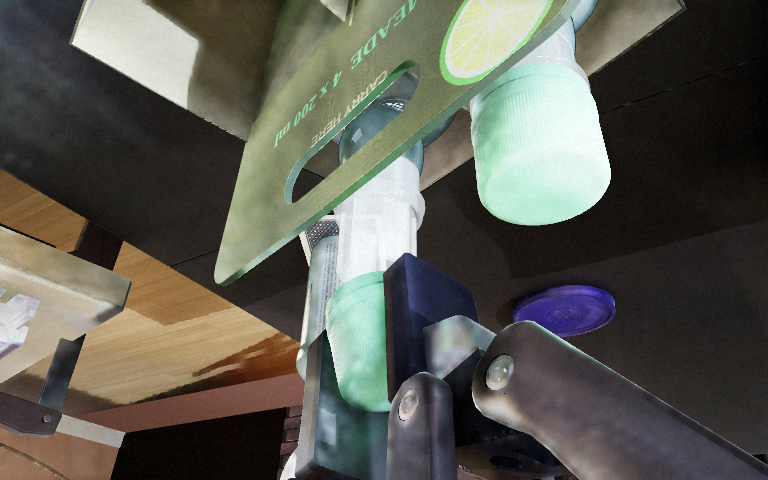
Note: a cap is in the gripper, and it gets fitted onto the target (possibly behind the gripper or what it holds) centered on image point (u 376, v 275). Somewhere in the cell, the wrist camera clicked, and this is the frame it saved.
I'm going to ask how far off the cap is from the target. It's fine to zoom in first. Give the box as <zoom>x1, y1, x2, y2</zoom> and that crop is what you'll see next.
<zoom>290, 230, 430, 370</zoom>
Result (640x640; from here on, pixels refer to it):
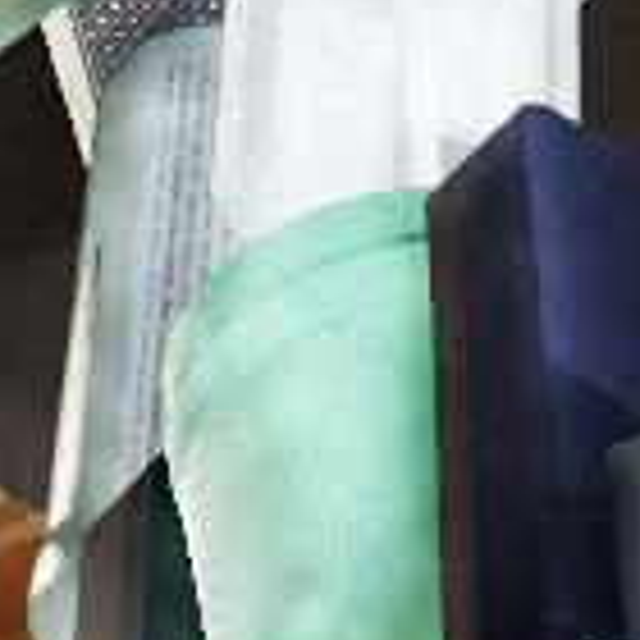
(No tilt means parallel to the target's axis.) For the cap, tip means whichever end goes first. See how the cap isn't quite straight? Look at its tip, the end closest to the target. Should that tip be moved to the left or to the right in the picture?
Right
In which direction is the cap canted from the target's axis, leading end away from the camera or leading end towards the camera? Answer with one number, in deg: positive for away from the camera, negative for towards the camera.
+13.2
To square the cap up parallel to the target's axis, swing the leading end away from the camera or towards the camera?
Towards
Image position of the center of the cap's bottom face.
(390, 343)
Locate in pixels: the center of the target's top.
(396, 208)
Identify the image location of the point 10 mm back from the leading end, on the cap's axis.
(430, 490)
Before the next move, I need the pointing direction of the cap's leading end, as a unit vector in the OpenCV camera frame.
[-0.21, -0.67, 0.71]
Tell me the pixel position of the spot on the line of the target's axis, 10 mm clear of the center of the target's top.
(390, 369)
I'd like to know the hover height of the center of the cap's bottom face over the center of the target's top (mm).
8 mm
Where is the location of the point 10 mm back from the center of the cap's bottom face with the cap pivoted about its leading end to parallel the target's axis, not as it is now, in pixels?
(384, 516)
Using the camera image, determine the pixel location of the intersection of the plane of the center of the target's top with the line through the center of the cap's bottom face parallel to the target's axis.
(395, 211)
